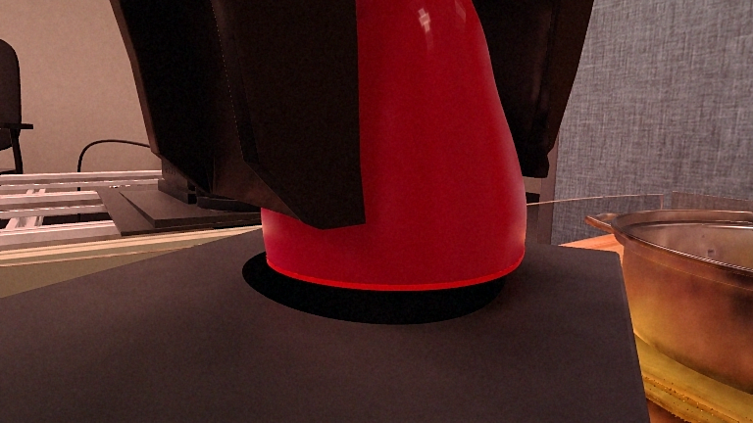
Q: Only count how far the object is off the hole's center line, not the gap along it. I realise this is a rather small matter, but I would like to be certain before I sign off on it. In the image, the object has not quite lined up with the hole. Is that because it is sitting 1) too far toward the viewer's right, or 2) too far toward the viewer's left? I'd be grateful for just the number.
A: 1
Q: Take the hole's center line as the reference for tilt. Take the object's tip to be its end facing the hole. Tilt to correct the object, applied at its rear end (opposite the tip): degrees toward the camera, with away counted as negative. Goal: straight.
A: 3°
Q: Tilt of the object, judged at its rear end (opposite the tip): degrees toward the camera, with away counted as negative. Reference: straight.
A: -3°
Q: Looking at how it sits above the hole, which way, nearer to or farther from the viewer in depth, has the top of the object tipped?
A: Away from the viewer
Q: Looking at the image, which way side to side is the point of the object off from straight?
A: Right
